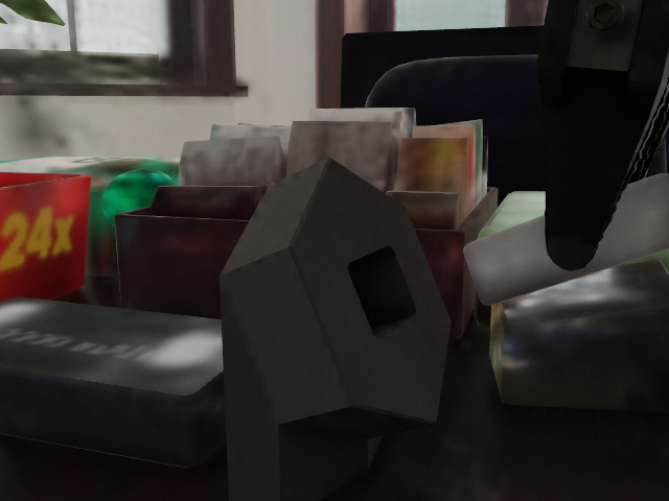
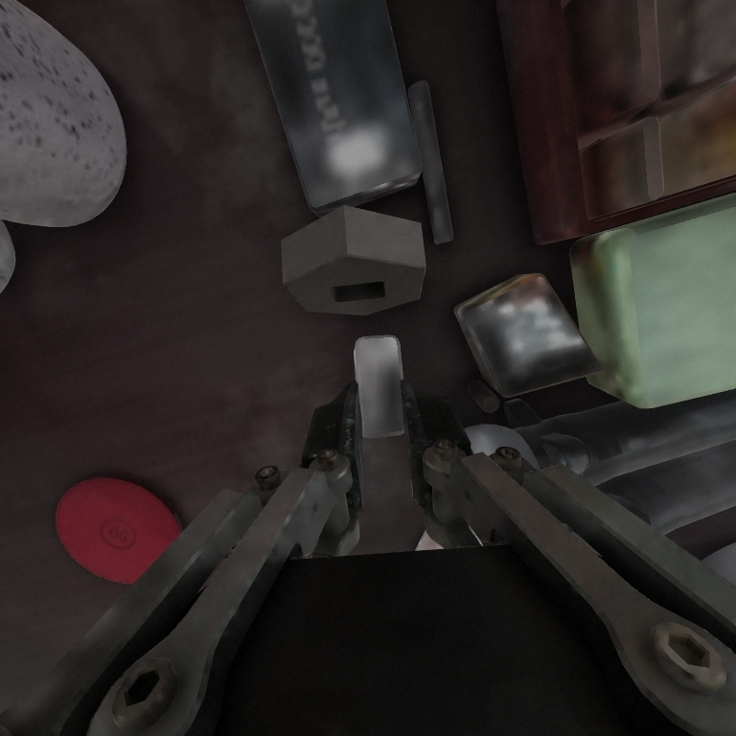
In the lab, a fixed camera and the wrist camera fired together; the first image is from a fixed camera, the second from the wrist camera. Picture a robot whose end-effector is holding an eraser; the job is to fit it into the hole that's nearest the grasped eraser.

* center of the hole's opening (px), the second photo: (358, 292)
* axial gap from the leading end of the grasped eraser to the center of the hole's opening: 0.020 m
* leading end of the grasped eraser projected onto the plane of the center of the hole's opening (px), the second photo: (371, 294)
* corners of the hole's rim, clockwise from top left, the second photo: (327, 287), (384, 281), (385, 297), (335, 302)
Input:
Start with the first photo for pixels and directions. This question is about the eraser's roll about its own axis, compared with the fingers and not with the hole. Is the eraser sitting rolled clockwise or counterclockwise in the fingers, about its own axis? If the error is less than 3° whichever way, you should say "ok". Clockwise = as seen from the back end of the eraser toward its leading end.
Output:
clockwise
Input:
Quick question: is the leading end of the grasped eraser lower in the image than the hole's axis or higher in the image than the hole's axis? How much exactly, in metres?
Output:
0.004 m lower
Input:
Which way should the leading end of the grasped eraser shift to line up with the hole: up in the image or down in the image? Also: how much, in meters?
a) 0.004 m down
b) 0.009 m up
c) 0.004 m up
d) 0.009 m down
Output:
c
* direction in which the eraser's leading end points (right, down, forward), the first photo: [-0.79, 0.33, 0.52]
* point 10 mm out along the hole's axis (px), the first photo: (423, 276)
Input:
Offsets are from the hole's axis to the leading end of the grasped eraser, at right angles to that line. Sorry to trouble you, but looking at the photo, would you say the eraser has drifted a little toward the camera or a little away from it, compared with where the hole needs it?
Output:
away
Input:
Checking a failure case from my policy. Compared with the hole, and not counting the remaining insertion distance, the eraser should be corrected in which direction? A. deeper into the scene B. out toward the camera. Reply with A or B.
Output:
B
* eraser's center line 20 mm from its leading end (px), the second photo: (379, 384)
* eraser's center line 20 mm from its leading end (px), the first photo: (572, 244)
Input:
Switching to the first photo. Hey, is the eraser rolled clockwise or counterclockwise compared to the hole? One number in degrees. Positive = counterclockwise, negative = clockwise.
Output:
-10
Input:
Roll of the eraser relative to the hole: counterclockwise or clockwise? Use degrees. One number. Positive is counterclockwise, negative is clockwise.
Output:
-10
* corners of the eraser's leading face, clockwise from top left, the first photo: (456, 247), (485, 245), (504, 301), (477, 308)
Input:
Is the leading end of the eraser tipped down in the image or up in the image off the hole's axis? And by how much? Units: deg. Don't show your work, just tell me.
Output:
1° down
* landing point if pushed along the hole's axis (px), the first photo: (401, 301)
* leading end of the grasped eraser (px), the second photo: (375, 338)
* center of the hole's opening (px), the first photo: (384, 290)
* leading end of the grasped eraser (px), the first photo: (481, 275)
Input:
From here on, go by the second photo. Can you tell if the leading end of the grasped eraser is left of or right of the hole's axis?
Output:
right
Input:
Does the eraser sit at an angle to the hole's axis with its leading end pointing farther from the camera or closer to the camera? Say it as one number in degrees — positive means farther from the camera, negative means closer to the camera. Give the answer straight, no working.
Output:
+1
